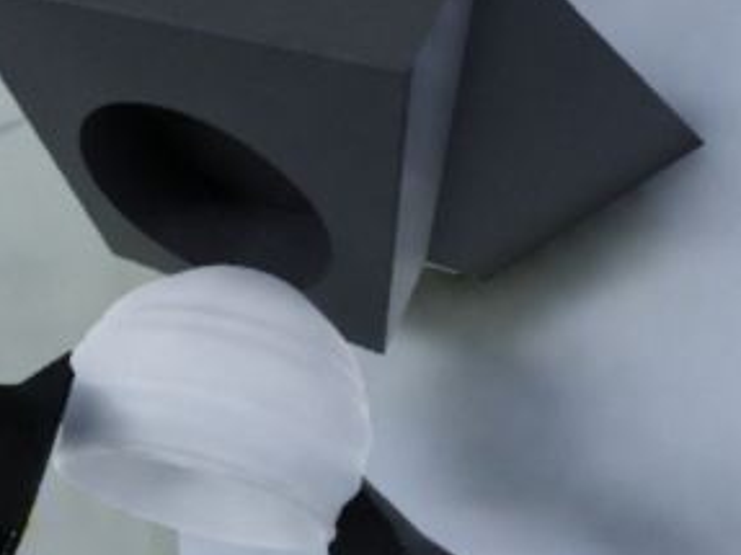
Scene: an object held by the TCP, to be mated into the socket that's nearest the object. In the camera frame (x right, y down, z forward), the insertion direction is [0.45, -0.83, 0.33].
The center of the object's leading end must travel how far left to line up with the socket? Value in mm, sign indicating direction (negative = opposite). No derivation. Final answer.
19.3

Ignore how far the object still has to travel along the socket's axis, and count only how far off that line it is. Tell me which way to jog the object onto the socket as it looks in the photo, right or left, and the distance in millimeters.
Left, 19.3 millimeters

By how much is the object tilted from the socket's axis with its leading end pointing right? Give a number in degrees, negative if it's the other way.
-10

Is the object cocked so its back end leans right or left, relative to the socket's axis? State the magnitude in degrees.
Right, 10°

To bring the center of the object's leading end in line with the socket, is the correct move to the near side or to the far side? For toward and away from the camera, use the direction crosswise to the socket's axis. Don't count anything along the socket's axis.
Far side

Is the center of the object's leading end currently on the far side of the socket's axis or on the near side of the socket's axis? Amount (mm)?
Near side, 6.7 mm

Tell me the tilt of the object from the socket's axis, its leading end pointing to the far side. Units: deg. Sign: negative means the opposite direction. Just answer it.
11

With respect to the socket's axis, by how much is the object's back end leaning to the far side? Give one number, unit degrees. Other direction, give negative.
-11

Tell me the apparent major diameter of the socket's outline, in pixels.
289 px

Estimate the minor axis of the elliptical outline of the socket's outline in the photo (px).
131 px

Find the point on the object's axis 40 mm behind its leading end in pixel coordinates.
(197, 481)

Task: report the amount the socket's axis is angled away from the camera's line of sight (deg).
64°

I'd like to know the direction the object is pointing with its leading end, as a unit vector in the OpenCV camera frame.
[0.24, -0.84, 0.49]

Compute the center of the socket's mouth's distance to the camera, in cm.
15.3 cm

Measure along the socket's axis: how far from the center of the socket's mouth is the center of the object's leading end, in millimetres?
18.3 mm

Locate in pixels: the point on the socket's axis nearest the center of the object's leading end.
(165, 272)

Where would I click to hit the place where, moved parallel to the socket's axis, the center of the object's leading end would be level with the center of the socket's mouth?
(280, 240)
